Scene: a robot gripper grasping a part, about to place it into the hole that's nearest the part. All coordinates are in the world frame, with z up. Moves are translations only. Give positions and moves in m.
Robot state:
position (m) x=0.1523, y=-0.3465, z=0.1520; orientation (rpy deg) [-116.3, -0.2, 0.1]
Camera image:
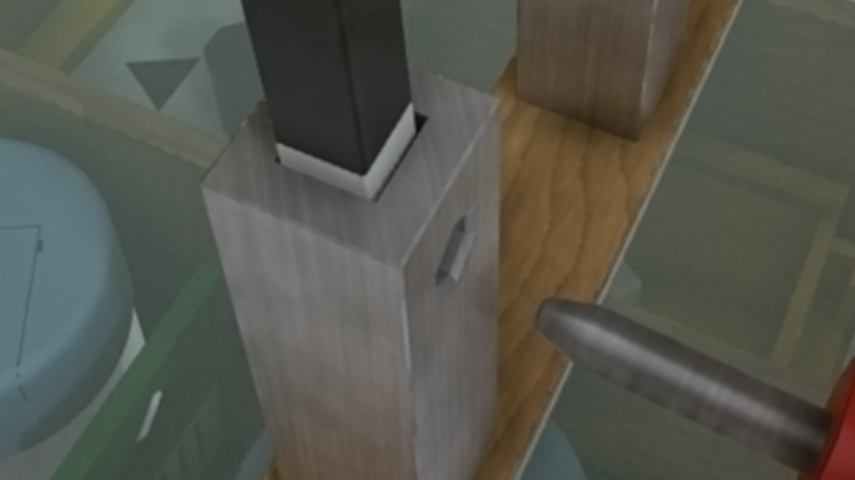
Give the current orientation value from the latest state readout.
[-116.3, -0.2, 0.1]
